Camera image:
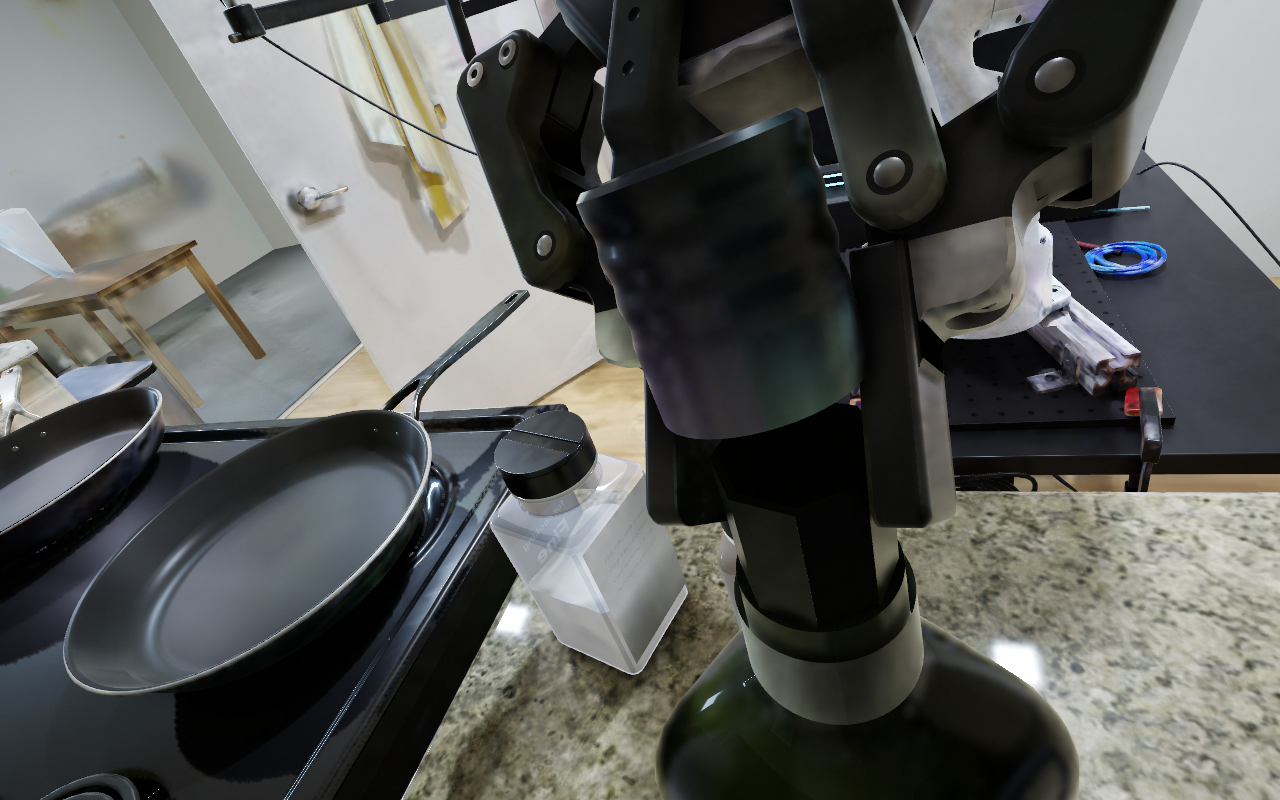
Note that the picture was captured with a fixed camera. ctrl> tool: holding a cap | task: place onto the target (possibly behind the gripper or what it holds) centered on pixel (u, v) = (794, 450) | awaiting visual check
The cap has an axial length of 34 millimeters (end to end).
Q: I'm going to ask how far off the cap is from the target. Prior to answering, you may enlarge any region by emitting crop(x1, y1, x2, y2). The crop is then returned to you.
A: crop(470, 20, 1110, 660)
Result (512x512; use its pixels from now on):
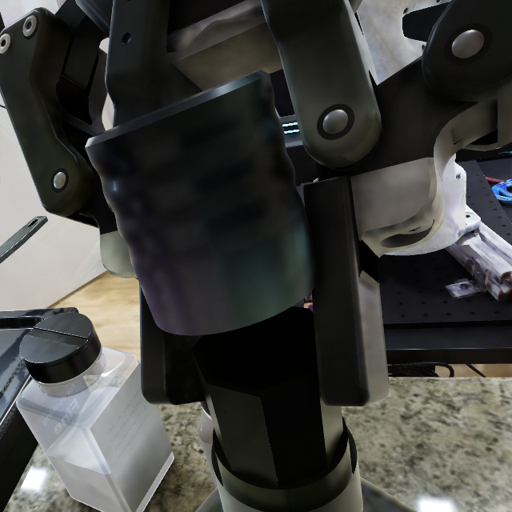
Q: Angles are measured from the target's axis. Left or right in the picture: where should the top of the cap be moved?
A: Right
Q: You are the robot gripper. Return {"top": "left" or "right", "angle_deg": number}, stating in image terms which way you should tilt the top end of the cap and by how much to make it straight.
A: {"top": "right", "angle_deg": 5.8}
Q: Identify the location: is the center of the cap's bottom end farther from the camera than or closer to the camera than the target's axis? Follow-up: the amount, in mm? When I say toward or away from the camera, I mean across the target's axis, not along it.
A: farther, 5.2 mm
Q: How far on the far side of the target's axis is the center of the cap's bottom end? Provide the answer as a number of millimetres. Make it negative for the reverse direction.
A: +5.2
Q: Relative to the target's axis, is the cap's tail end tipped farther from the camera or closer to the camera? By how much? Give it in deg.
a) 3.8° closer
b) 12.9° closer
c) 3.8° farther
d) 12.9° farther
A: d
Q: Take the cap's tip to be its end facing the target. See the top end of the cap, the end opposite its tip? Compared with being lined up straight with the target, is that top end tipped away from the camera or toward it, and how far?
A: Away from the camera, 12.9 degrees.
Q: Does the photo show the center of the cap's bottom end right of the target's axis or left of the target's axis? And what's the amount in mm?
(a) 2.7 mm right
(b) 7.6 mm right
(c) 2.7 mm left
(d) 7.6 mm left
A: c
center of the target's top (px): (259, 344)
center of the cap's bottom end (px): (233, 291)
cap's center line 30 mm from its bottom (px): (180, 129)
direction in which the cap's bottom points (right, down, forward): [0.35, 0.87, 0.33]
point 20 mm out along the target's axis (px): (242, 252)
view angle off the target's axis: 48.7°
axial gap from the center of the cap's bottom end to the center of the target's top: 9.2 mm
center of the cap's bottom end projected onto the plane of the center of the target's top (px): (241, 329)
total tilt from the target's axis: 14.1°
